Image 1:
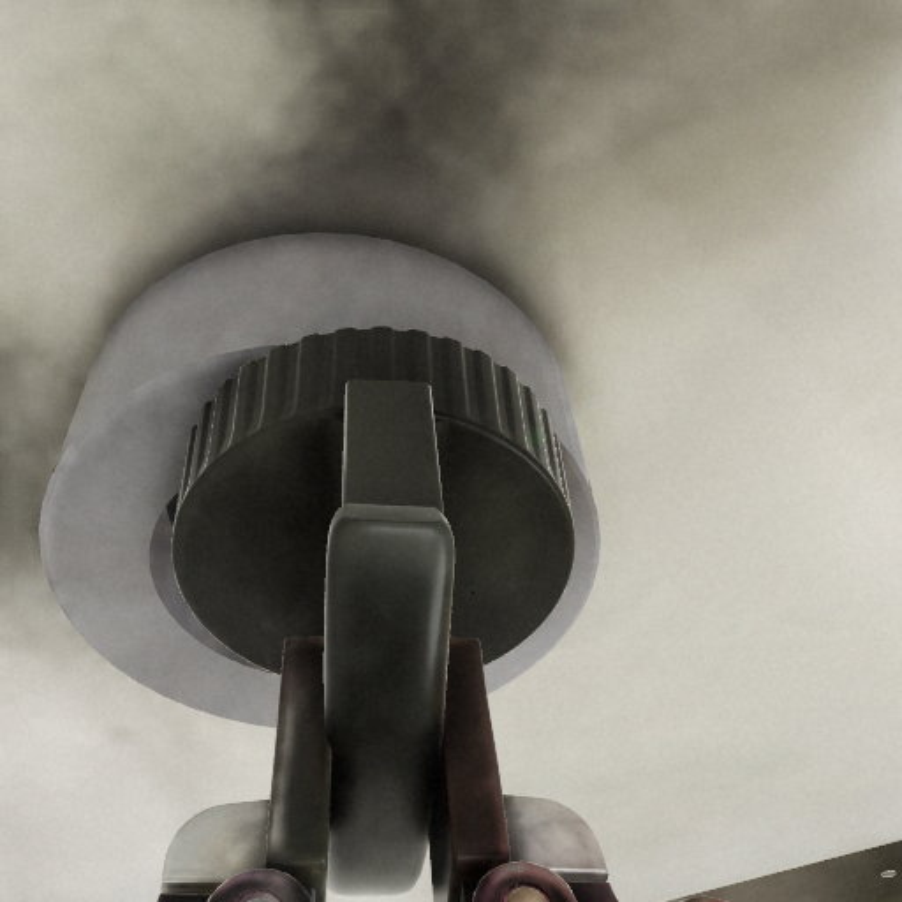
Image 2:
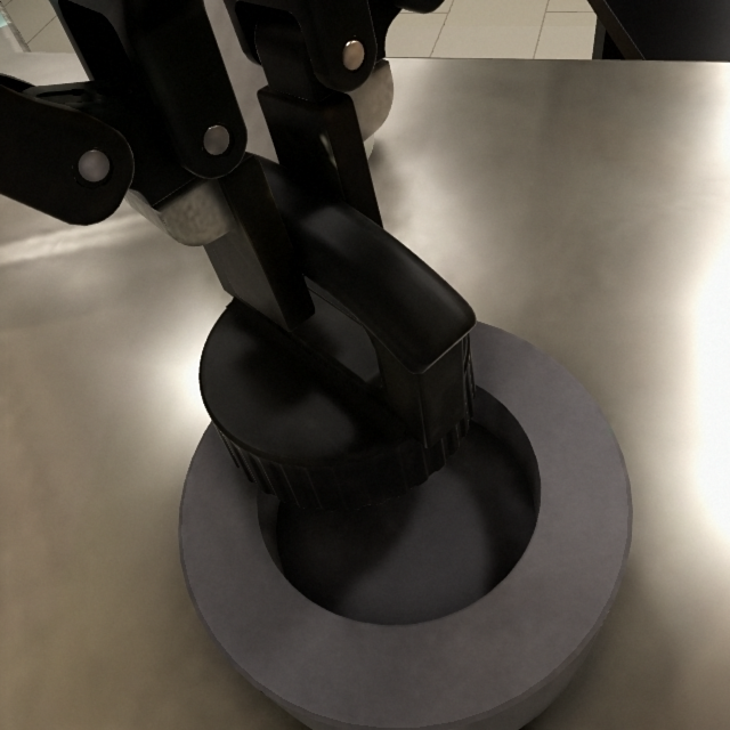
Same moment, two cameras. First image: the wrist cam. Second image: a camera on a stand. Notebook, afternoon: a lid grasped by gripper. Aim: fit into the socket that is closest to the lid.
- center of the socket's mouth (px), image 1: [327, 573]
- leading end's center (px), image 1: [375, 483]
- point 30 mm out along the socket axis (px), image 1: [321, 696]
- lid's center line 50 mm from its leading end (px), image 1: [380, 707]
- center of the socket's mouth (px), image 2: [395, 480]
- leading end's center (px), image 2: [346, 396]
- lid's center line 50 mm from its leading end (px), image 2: [307, 261]
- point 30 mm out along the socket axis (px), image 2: [379, 416]
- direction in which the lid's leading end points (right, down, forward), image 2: [0.15, 0.61, 0.78]
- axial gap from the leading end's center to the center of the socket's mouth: 1.9 mm
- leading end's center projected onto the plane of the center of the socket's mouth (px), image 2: [347, 400]
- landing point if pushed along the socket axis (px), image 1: [375, 476]

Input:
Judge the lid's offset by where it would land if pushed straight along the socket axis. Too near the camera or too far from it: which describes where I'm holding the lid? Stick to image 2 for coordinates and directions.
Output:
Too far from it.

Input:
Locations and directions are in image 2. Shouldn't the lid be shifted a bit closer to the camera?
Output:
Yes

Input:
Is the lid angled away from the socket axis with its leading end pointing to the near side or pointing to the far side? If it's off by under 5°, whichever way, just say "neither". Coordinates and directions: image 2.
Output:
neither

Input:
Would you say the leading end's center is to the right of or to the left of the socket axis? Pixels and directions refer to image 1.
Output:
right
